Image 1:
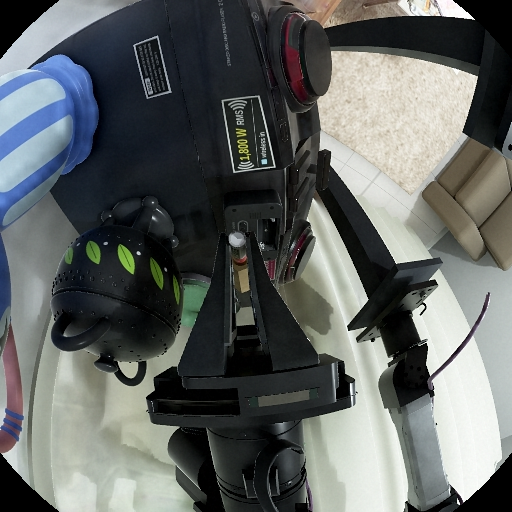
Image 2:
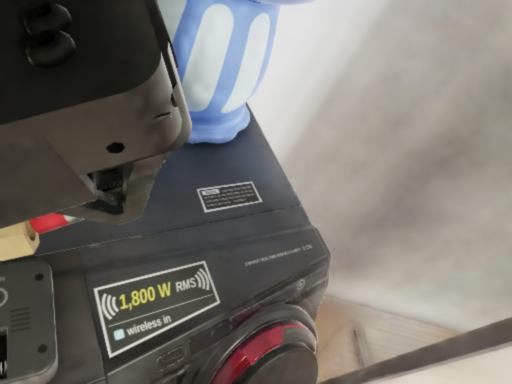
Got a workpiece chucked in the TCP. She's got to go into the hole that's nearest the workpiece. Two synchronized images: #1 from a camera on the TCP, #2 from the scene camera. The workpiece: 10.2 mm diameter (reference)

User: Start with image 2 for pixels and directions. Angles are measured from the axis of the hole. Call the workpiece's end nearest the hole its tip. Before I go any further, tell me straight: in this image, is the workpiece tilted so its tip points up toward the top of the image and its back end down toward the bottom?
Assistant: No
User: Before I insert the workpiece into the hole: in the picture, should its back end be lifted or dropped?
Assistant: Dropped
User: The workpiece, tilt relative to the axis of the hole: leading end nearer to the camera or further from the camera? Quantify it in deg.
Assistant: further, 12°
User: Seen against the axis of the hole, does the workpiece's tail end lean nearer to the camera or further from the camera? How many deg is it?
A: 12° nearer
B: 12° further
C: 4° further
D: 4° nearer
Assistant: A
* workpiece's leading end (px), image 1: [239, 256]
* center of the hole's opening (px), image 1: [240, 257]
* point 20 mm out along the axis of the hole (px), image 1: [239, 244]
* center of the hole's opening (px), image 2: [29, 224]
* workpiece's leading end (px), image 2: [32, 222]
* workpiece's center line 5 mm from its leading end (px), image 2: [45, 218]
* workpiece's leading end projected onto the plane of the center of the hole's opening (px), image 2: [30, 223]
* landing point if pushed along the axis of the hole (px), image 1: [240, 257]
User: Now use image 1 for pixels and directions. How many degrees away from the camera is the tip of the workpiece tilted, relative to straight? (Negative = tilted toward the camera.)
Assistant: 14°
